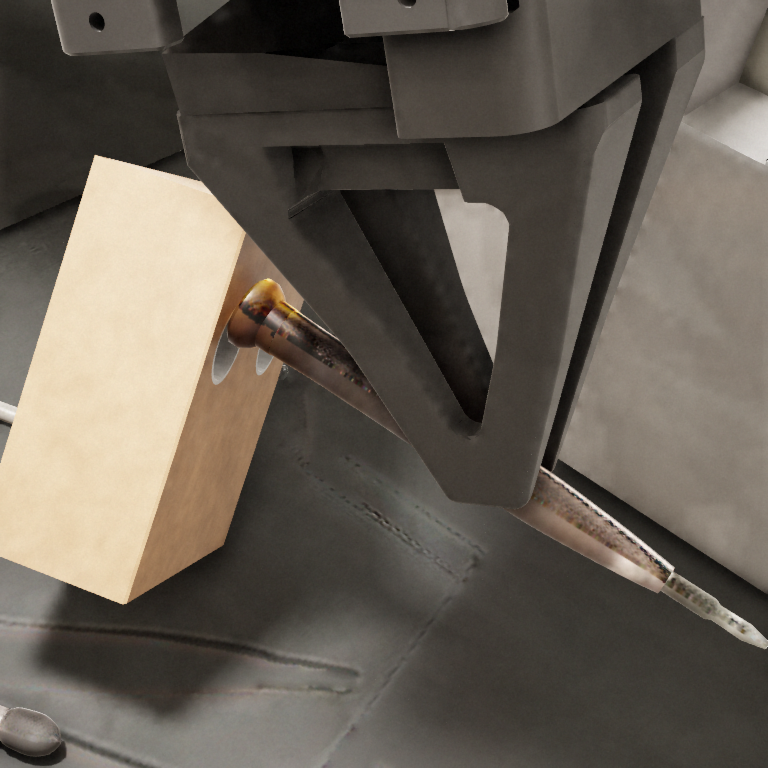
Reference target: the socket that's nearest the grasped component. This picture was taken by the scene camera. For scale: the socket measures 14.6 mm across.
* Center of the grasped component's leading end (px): [244, 306]
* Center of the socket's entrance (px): [230, 343]
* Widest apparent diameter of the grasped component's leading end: 75 px
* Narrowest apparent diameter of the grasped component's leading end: 23 px
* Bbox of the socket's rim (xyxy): [213, 305, 246, 380]
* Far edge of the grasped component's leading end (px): [254, 311]
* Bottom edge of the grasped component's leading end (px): [224, 338]
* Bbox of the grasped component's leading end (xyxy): [221, 274, 266, 338]
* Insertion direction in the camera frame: [-0.93, -0.33, 0.15]
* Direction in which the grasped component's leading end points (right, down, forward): [-0.82, -0.53, 0.19]
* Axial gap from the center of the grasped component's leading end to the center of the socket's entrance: 2 mm
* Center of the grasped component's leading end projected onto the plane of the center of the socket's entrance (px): [236, 304]

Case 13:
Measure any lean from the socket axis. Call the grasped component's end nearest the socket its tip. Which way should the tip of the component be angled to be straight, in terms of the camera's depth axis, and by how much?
Toward the camera, 3°

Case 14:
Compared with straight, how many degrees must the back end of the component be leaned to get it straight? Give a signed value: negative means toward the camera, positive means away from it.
+3°

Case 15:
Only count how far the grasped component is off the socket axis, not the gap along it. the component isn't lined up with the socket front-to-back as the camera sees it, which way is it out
forward, toward the camera

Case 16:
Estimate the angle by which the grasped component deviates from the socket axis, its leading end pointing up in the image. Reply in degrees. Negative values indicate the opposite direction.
13

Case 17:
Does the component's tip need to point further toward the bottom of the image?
Yes
